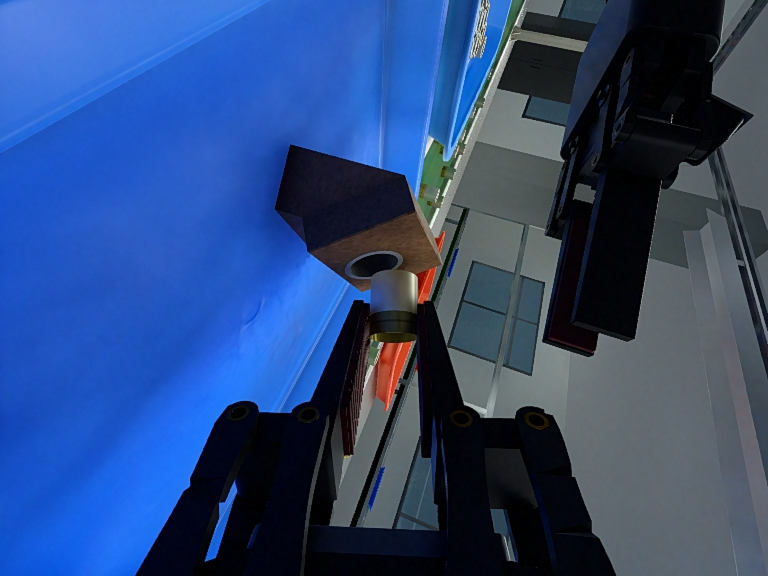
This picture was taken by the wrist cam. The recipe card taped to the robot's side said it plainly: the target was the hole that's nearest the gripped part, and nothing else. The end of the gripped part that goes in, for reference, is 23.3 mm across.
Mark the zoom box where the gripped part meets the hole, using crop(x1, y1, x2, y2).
crop(340, 220, 470, 350)
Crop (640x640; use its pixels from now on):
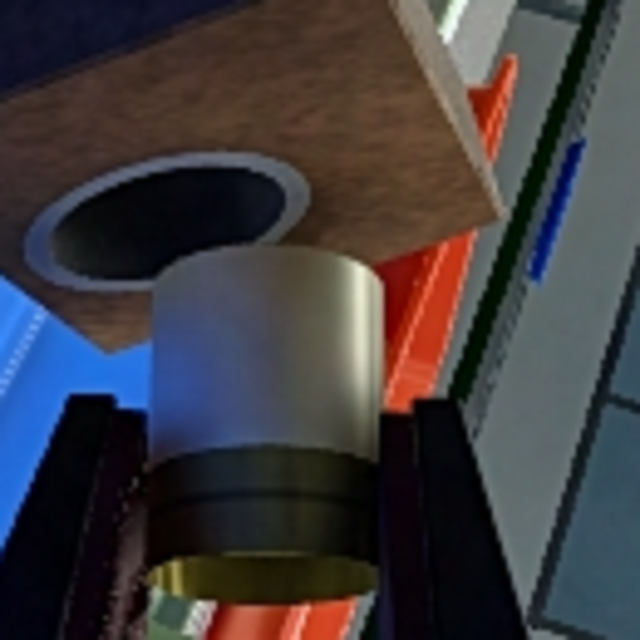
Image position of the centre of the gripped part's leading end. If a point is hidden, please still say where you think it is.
(267, 287)
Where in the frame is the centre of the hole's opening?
(168, 226)
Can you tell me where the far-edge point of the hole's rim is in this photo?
(182, 273)
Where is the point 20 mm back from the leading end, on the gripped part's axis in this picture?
(267, 478)
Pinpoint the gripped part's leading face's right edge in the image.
(383, 284)
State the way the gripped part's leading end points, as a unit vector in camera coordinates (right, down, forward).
[0.01, -0.94, 0.35]
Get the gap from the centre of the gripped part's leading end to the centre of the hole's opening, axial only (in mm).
6.5 mm
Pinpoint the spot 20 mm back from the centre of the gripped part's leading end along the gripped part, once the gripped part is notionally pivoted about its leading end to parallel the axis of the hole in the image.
(314, 472)
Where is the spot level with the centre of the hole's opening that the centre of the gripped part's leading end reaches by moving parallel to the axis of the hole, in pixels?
(253, 231)
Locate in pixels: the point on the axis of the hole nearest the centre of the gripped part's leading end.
(181, 284)
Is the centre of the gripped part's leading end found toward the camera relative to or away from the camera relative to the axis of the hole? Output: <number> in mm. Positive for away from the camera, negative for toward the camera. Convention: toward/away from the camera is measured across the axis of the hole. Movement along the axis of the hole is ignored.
+6.0
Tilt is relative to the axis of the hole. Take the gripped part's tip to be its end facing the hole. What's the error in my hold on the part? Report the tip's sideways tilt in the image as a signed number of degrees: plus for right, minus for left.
13°
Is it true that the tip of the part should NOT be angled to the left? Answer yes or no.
no
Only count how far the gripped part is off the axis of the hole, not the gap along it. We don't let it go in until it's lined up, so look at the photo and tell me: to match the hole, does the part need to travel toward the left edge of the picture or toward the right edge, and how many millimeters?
Toward the left edge, 8.2 mm
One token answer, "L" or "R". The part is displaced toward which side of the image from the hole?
R
